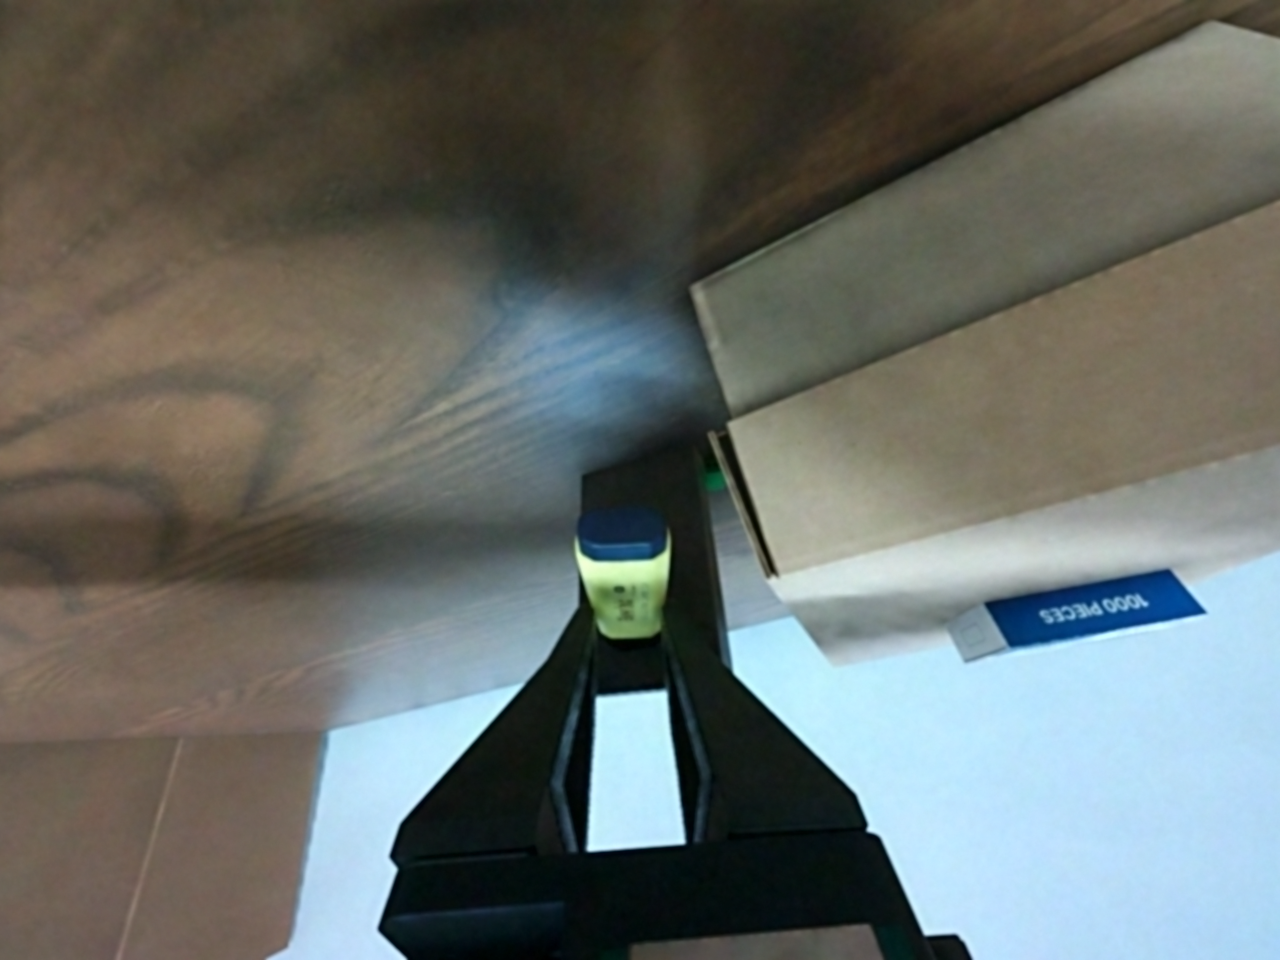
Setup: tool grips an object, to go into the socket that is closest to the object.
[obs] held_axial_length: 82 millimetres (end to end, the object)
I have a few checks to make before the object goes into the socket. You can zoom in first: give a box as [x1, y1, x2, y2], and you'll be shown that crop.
[330, 350, 730, 750]
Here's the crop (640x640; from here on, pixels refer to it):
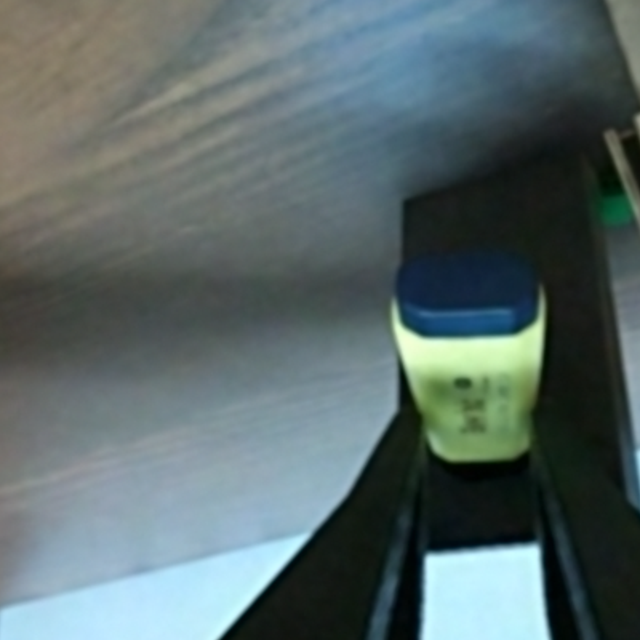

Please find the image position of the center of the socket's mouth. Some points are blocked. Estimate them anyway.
[487, 445]

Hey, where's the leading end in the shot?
[480, 431]

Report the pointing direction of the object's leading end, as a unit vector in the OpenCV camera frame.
[0.00, 0.53, 0.85]

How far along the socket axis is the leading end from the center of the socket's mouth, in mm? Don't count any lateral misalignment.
11 mm

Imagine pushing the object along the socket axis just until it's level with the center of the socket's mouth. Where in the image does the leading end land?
[499, 439]

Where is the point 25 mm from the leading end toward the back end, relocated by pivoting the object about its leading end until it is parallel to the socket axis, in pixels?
[429, 409]

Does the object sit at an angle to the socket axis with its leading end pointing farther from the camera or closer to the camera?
farther

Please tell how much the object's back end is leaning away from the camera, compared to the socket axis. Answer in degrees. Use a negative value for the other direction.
-22

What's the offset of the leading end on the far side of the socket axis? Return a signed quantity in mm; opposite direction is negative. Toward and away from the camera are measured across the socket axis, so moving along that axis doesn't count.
-3

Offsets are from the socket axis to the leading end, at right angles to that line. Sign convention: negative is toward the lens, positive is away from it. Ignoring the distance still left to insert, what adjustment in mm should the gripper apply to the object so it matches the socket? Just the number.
3

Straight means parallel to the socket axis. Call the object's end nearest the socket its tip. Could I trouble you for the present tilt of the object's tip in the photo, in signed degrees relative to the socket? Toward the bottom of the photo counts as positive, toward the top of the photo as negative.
+12°

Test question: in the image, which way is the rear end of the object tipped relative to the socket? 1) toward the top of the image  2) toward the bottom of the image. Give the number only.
1
